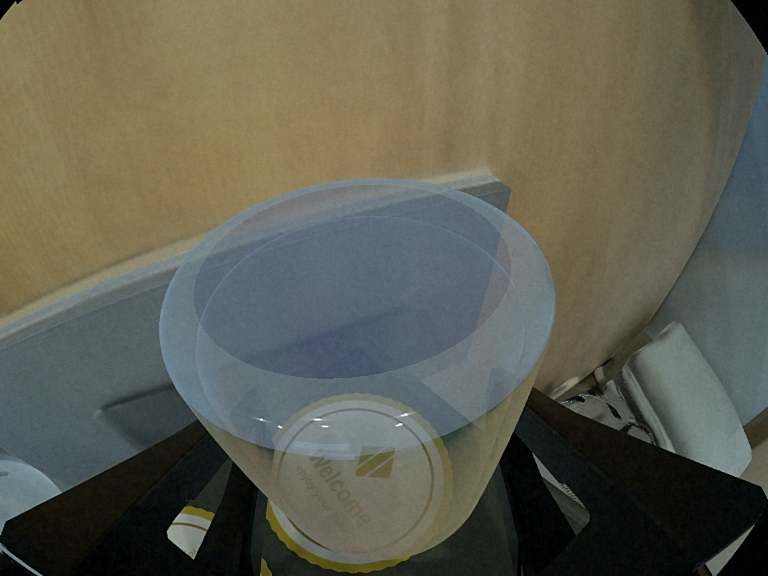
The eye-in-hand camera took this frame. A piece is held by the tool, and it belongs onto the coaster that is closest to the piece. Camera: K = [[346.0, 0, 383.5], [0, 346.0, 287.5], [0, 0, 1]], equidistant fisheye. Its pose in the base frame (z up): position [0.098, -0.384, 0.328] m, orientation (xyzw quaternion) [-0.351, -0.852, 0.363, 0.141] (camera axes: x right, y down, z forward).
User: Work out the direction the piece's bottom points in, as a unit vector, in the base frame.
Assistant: [0.03, 0.09, -1.00]
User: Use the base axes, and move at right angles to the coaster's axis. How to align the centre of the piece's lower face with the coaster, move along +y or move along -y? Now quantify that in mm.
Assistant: -y, 7 mm
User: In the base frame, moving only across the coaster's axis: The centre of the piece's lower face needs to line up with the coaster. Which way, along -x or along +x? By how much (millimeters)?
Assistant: +x, 8 mm
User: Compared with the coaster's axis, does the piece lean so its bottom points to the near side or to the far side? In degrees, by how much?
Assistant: near side, 5 degrees
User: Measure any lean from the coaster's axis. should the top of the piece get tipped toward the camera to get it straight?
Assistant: yes
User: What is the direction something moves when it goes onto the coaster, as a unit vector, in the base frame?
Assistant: [0.00, 0.00, -1.00]
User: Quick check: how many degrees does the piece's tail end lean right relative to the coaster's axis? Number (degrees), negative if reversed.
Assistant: -1
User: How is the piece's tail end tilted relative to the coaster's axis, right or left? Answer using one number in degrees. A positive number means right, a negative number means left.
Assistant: -1
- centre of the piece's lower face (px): (379, 455)
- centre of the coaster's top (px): (354, 476)
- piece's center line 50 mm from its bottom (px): (364, 365)
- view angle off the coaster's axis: 16 degrees
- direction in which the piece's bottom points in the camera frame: [0.05, 0.77, 0.63]
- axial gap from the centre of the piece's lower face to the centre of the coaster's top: 27 mm
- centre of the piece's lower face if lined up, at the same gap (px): (346, 456)
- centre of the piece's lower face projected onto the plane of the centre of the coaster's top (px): (381, 476)
